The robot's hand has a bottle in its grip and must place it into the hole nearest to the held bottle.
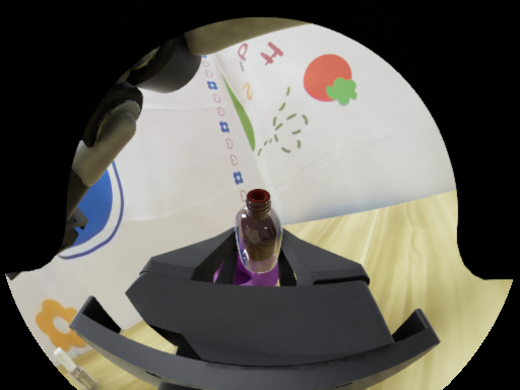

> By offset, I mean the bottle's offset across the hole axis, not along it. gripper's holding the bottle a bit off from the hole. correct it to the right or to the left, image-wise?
to the left
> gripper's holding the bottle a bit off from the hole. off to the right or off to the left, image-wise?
to the right
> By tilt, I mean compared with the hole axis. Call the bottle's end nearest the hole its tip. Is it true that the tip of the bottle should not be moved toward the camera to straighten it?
No
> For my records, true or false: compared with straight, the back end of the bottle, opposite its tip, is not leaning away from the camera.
True
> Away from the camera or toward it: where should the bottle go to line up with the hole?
Away from it
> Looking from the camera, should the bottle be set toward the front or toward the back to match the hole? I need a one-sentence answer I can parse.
It should be set toward the back.
